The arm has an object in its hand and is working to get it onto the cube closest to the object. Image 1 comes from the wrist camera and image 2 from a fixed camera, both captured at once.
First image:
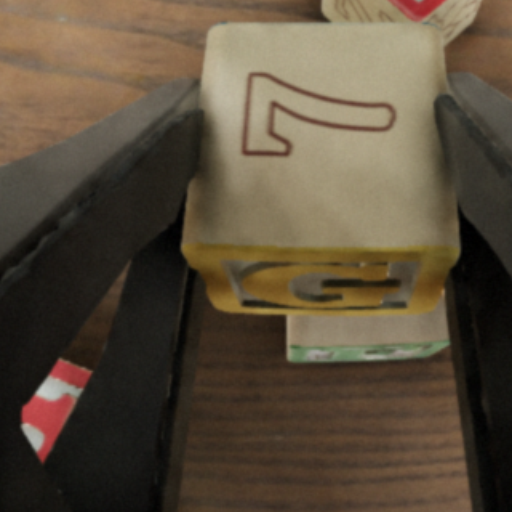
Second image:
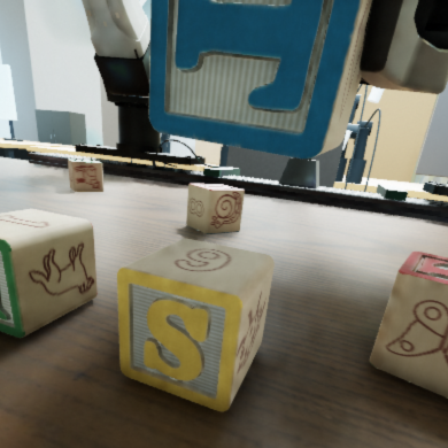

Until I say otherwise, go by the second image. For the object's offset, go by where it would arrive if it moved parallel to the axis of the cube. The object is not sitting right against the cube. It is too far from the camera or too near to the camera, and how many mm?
Too near to the camera, by 5 mm.

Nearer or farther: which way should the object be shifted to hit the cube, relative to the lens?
Farther

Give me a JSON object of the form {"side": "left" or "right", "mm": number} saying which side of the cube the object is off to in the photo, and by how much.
{"side": "right", "mm": 9}

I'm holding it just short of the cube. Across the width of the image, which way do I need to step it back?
To the left.

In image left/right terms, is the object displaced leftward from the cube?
No

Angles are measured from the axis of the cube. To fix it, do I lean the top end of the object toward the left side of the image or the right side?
Left side

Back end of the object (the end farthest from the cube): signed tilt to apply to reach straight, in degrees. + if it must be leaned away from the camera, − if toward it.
6°

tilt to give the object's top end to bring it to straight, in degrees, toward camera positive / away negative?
-6°

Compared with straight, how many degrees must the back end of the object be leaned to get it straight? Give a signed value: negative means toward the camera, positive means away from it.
+6°
